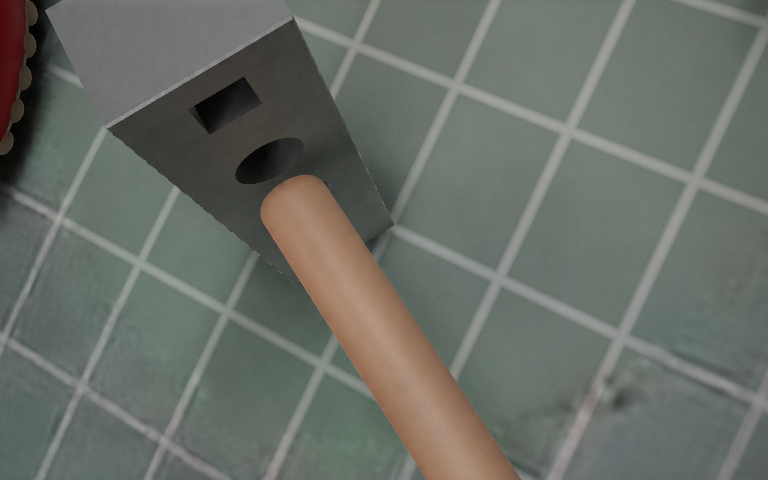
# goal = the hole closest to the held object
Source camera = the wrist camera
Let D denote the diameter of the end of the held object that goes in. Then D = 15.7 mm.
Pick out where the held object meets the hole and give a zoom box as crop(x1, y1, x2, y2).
crop(140, 130, 470, 460)
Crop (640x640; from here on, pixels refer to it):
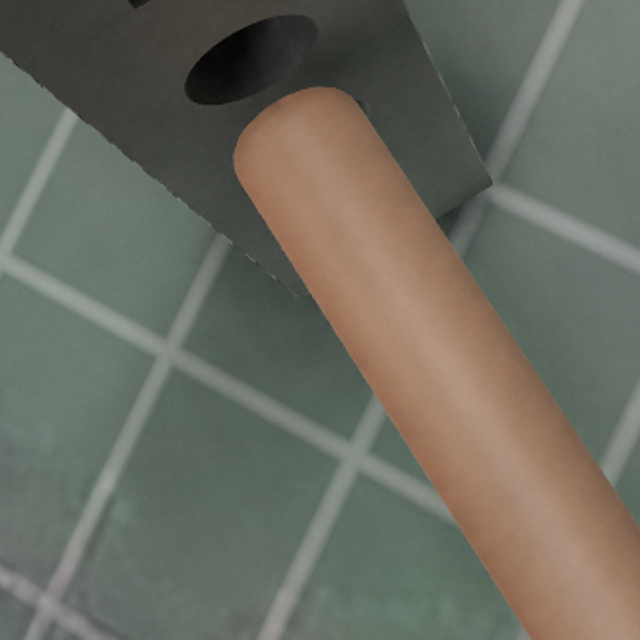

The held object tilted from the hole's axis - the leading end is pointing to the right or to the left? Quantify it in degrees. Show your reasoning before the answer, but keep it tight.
Leading end at [282, 116]
50 mm back along its center line: [526, 492]
If it were straight, that would be at [502, 506]
The difference has a component of 27.3 px to the right
At about 9.67 px/mm, that's 27.3 / 9.67 = 2.8 mm
Its rear end leans asin(2.8 / 50) = 3° that way, so its leading end points to the left
So: Left, 3 degrees

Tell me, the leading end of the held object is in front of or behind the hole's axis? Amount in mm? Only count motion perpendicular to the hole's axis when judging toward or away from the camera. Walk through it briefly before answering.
Leading end at [282, 116], hole at [252, 61]
Gap along the axis ≈ 5.9 mm
Pushed straight in, it lands at [258, 75]
Its miss has a component of 15.7 px away from the viewer
Scale that way ≈ 3.83 px/mm
Offset = 15.7 / 3.83 = 4.1 mm
So: Behind, 4.1 mm
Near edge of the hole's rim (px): [235, 31]
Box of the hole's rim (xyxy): [184, 14, 317, 105]
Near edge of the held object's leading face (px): [270, 95]
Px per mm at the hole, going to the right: 9.0
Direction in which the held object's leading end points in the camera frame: [-0.54, -0.80, 0.27]
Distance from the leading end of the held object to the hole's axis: 4.1 mm
